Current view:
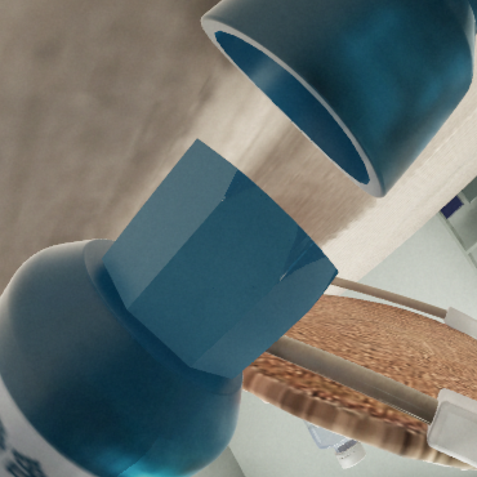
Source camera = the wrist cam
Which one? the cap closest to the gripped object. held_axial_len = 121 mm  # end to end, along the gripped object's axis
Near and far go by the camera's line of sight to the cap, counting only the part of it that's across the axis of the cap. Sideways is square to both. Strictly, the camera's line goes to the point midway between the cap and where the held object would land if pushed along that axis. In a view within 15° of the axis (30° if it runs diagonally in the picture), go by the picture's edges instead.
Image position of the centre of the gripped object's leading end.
x=270, y=201
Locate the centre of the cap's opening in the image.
x=294, y=105
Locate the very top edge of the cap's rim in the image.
x=215, y=38
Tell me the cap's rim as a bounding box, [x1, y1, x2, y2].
[215, 31, 369, 184]
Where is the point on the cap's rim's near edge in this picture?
x=303, y=84
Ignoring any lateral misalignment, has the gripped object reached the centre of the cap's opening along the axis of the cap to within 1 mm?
no
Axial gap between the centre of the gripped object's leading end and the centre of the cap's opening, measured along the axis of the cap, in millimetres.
11.5 mm
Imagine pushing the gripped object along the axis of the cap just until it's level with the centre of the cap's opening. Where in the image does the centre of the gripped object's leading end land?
x=334, y=143
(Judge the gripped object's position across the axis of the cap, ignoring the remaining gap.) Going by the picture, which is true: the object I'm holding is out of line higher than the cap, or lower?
lower
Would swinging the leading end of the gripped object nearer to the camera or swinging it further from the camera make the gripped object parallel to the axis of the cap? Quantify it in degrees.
5 degrees nearer
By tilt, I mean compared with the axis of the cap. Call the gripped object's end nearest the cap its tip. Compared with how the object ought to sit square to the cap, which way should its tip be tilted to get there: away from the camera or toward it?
Toward it
